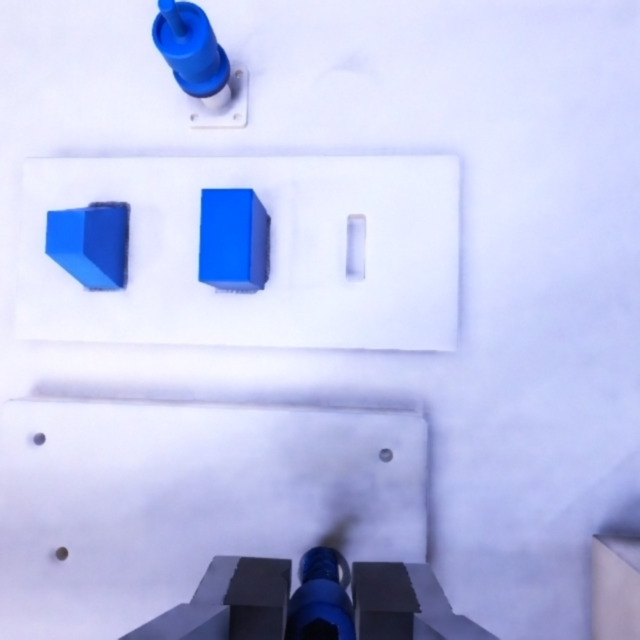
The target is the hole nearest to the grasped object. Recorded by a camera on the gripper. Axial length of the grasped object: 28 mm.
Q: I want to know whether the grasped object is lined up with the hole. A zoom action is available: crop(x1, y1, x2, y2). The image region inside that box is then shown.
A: crop(200, 420, 420, 640)
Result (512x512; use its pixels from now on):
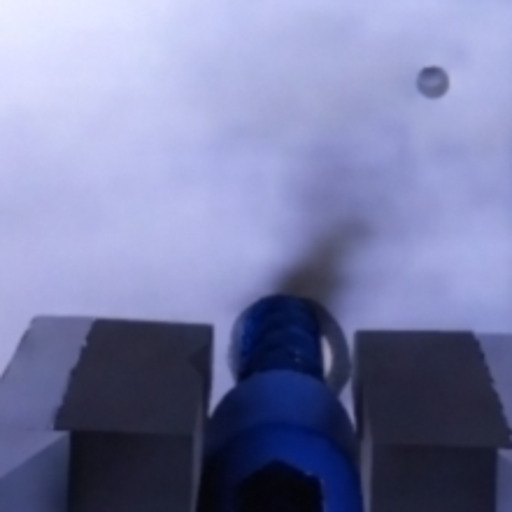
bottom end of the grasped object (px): [281, 334]
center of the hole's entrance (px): [289, 358]
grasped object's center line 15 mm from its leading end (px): [280, 415]
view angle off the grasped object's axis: 24 degrees
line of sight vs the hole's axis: 30 degrees
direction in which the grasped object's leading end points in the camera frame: [0.01, 0.13, 0.99]
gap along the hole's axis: 3 mm
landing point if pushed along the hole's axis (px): [283, 318]

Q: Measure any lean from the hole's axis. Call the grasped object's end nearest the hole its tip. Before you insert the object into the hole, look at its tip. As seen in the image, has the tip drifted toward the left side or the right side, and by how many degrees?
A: The left side, 3 degrees

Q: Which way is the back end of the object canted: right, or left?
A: It's canted right.

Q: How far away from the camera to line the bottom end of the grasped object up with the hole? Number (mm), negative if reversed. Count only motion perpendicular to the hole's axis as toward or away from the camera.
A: 4
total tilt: 6 degrees
